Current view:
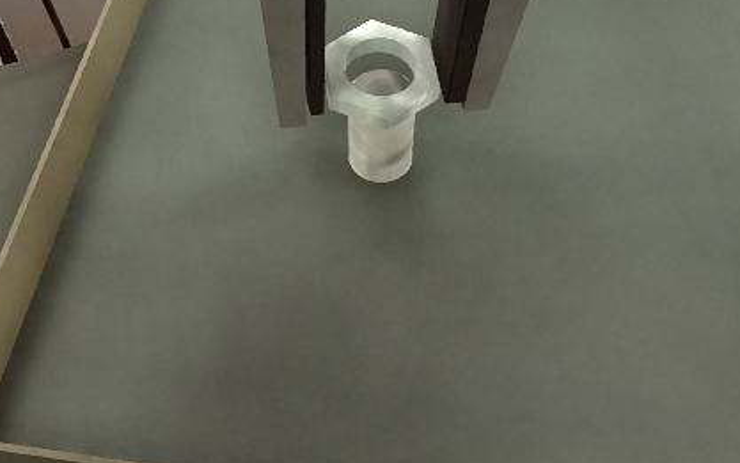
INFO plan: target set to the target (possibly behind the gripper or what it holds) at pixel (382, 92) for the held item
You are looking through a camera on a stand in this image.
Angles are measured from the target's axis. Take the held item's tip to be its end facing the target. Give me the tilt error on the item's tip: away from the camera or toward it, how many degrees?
Away from the camera, 4°
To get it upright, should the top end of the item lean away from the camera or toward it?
away
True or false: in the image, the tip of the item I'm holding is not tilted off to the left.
False
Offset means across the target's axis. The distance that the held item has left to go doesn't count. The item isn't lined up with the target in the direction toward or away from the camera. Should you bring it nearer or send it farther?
Nearer
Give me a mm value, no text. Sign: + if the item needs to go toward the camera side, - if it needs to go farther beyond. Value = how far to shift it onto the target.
0.9
